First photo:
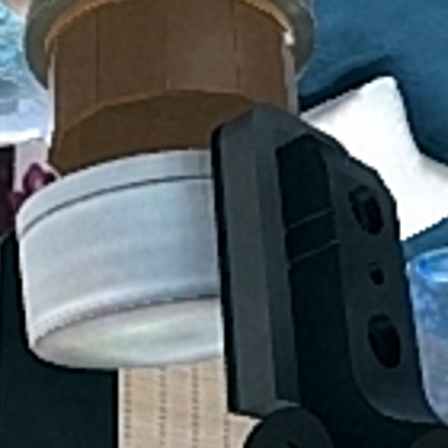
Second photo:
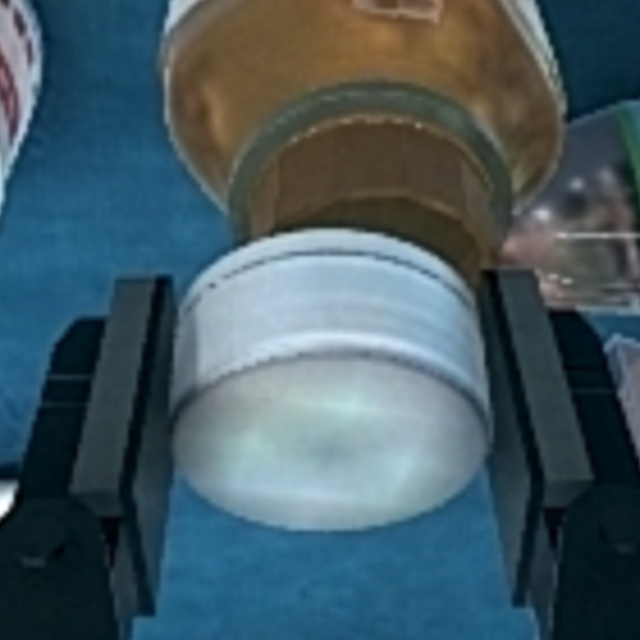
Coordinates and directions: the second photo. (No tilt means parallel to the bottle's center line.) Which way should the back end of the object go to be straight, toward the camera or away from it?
Toward the camera, by 7°.
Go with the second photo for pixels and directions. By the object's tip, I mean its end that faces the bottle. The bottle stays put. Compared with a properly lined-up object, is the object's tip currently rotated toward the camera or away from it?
The tip is rotated 7° toward the camera.
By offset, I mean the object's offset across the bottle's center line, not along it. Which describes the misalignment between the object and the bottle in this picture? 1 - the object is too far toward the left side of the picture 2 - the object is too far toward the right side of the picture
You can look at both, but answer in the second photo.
1
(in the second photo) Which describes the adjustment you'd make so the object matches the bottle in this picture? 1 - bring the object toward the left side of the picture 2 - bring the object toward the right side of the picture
2
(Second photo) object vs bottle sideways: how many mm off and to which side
7 mm, left
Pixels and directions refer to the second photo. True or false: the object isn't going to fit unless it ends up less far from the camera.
True
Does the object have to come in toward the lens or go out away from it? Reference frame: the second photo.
in
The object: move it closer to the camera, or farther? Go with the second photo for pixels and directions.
Closer
